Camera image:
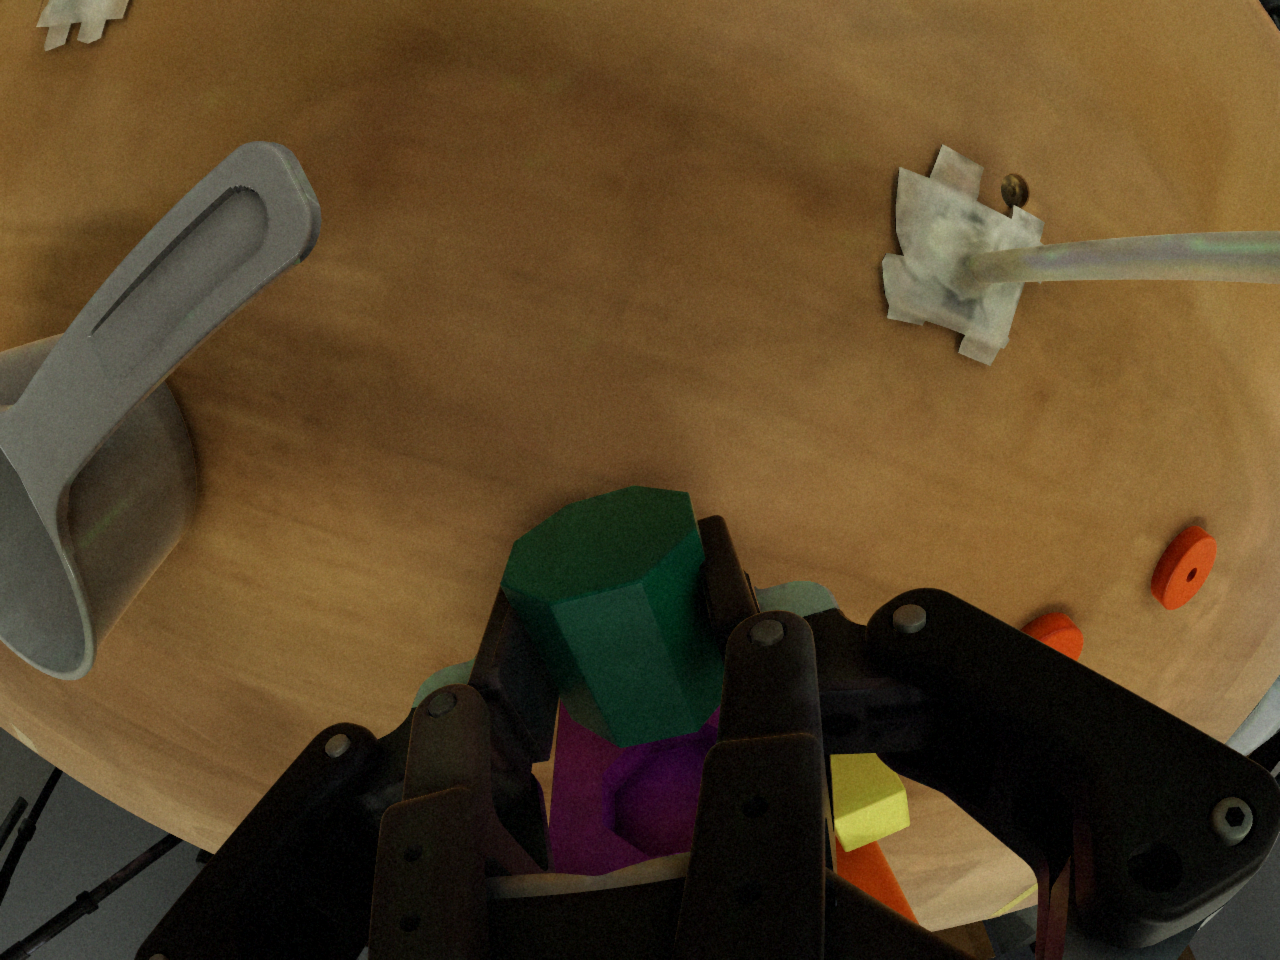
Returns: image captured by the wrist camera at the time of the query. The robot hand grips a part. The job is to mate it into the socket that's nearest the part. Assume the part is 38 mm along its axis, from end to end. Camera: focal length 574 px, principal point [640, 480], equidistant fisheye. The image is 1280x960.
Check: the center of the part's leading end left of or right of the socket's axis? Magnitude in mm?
5.0 mm right
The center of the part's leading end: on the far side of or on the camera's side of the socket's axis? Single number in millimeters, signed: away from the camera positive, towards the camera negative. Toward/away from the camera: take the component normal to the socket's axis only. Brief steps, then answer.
Leading end at [654, 678], socket at [677, 784]
Gap along the axis ≈ 29.3 mm
Pushed straight in, it lands at [684, 751]
Its miss has a component of 27.7 px away from the camera
Scale that way ≈ 3.16 px/mm
Offset = 27.7 / 3.16 = 8.8 mm
=> 8.8
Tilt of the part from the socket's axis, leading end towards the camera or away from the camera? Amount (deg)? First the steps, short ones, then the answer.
If it were straight, the part would be seen about 45° from end-on
It's seen about 48° from end-on
Its back end leans 48 - 45 = 3° away from the camera, so its leading end points towards the camera
=> 3 degrees towards
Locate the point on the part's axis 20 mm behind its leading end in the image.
[626, 609]
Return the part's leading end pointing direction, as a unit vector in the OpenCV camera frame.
[0.29, 0.88, 0.39]
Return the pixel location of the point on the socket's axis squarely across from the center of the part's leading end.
[644, 713]
